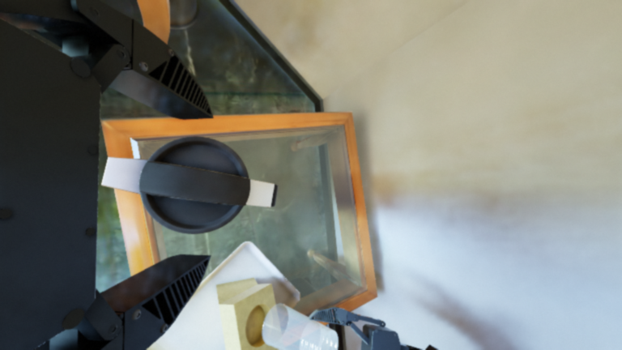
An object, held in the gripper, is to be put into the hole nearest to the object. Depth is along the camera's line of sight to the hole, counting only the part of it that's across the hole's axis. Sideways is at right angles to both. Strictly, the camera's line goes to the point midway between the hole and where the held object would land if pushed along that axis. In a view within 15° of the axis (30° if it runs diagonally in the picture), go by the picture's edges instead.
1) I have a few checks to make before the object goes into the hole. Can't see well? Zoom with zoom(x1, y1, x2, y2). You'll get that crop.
zoom(230, 210, 370, 350)
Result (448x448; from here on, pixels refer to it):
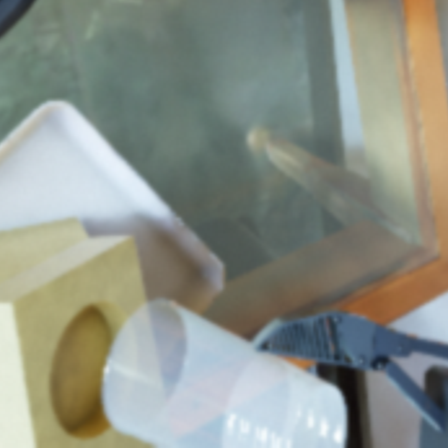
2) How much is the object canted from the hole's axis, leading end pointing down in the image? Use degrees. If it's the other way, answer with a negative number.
-13
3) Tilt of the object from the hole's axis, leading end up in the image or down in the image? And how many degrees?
Up, 13°
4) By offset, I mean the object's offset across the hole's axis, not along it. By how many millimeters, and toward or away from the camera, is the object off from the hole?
7.5 mm away from the camera.
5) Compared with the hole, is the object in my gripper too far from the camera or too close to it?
It's too far from the camera.
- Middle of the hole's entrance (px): [96, 367]
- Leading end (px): [147, 363]
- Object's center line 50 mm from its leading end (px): [209, 393]
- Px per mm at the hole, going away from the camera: 1.2
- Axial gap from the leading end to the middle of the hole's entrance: 35.1 mm
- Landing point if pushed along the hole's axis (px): [106, 360]
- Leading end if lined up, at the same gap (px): [137, 370]
